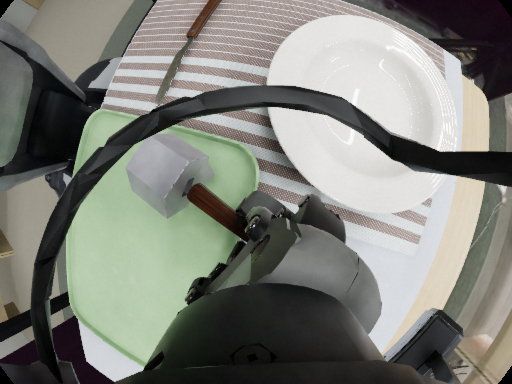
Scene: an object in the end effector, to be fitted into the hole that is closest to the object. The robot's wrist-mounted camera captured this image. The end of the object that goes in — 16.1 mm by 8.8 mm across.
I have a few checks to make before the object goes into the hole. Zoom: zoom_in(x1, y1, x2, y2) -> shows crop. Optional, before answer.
zoom_in(150, 130, 250, 230)
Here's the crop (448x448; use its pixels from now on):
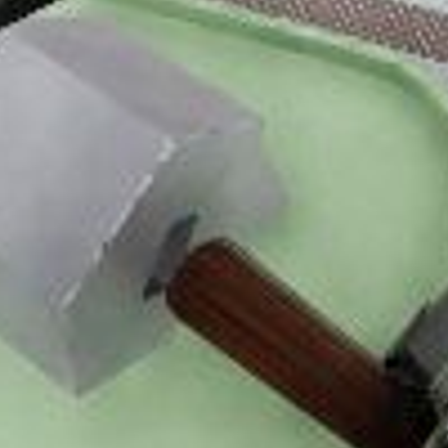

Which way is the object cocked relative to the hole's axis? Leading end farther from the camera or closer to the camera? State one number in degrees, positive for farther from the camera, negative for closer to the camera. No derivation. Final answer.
-12

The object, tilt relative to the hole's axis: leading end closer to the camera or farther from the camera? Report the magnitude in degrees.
12° closer

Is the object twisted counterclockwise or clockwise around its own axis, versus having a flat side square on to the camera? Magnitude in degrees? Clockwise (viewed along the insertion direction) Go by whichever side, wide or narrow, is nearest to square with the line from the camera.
21° counterclockwise

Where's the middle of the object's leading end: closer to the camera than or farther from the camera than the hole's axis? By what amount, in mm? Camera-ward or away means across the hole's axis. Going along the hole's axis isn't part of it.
Hard to tell from this view: somewhere between 3 mm closer and 7 mm farther. A closer look or another angle would help.

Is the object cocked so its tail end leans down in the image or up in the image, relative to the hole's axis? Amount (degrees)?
4° down

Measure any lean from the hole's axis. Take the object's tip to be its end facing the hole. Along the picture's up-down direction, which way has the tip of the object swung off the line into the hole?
Upward

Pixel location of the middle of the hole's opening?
(169, 257)

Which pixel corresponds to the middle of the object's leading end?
(185, 264)

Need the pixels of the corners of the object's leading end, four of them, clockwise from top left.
(198, 239), (212, 230), (173, 287), (157, 298)

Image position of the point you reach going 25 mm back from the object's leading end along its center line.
(295, 349)

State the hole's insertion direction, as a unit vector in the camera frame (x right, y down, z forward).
[-0.84, -0.53, 0.08]

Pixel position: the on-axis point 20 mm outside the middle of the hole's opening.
(258, 317)

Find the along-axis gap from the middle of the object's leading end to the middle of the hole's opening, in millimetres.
3

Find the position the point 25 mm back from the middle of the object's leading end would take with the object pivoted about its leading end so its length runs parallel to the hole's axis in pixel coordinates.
(298, 340)

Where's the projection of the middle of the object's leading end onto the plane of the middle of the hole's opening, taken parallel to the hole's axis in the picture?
(170, 254)
